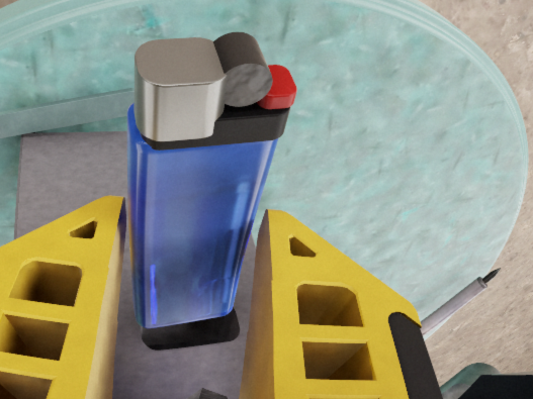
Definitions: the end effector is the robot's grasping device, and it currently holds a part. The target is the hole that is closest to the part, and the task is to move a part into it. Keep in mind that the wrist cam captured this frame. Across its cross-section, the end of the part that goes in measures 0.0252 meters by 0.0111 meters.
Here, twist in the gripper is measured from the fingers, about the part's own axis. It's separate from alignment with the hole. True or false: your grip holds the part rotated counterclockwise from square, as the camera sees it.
True
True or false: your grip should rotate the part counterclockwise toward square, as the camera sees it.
False
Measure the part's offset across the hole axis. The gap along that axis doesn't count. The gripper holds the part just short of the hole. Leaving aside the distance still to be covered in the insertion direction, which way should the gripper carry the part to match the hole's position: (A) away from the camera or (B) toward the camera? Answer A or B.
A
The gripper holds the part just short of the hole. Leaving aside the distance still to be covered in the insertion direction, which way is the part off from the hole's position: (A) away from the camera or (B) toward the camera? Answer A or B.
B
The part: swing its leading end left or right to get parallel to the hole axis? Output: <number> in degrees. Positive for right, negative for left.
-1
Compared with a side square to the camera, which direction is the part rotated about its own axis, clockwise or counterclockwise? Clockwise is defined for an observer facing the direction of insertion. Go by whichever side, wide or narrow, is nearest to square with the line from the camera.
Counterclockwise
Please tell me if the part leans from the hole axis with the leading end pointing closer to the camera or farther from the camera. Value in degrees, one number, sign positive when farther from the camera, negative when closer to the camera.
7
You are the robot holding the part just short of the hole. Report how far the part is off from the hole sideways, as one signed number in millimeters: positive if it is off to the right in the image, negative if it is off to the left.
-2.9 mm
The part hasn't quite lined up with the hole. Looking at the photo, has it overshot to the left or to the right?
It has overshot to the left.
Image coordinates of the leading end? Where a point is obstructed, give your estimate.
(183, 305)
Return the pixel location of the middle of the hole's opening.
(189, 326)
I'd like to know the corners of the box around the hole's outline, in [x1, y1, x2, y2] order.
[138, 303, 239, 350]
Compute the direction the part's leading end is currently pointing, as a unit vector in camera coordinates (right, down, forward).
[-0.06, 0.71, 0.70]
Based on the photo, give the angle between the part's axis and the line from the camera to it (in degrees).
26
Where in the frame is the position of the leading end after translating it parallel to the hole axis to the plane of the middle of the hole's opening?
(177, 334)
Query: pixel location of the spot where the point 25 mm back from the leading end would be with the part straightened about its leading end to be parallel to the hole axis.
(194, 243)
